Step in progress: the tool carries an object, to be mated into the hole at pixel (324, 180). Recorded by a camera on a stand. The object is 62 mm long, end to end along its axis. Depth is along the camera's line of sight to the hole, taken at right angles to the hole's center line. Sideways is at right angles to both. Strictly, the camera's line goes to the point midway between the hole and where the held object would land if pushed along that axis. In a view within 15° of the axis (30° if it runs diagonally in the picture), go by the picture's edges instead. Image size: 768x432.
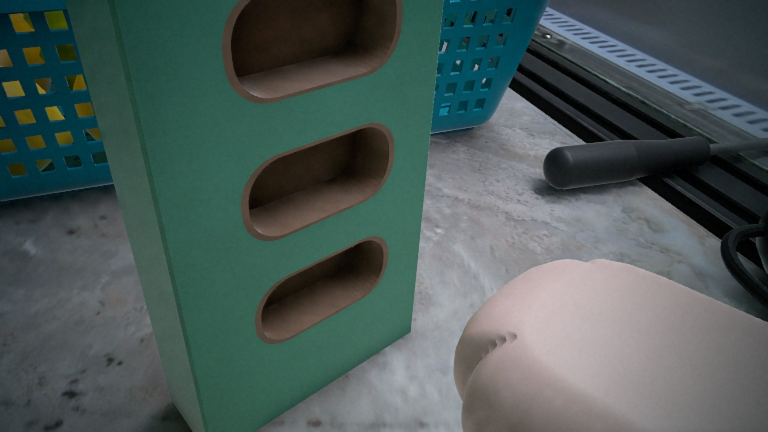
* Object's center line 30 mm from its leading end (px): [678, 424]
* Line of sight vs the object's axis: 68.3°
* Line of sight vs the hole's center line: 46.5°
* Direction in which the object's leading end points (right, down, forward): [-0.73, -0.38, 0.57]
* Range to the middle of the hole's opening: 14.3 cm
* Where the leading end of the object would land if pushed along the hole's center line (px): [277, 161]
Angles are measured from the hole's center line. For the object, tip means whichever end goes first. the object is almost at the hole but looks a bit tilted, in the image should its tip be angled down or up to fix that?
its tip should be angled up.
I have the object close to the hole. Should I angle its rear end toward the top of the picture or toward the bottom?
Bottom
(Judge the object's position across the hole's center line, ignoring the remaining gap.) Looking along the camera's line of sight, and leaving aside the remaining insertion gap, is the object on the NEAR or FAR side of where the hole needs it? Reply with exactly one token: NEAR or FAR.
NEAR
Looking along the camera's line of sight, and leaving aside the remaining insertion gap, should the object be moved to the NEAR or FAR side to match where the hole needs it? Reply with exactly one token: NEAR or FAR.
FAR
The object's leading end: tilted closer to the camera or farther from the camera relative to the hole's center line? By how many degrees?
Closer, 1.3°
